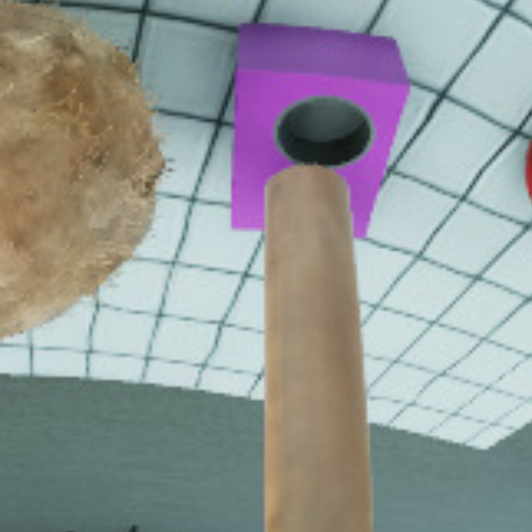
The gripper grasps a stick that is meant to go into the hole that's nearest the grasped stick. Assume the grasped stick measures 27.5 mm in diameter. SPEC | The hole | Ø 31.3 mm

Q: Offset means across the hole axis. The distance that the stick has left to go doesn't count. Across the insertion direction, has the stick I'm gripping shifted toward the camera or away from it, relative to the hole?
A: It has shifted away from the camera.
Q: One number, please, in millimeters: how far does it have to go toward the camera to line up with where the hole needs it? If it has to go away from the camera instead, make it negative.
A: +7.3 mm
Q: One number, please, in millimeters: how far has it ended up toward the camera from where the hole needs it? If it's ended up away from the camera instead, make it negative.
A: -7.3 mm
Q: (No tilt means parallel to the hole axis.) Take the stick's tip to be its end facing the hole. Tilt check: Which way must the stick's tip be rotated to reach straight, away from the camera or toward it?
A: The tip must be rotated 3° away from the camera.
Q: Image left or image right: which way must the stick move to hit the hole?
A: Image right
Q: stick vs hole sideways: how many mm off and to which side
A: 7.2 mm, left
